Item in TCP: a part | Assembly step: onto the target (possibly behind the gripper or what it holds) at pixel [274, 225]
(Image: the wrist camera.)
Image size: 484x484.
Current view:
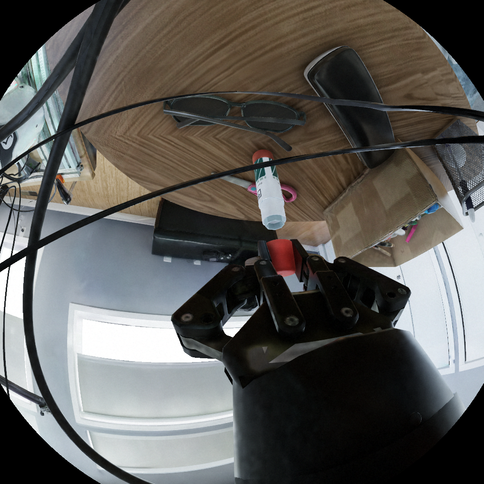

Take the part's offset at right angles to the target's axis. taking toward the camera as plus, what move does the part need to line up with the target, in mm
-3.9 mm
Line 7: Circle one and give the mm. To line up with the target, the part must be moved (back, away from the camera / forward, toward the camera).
Back, away from the camera, 3.9 mm
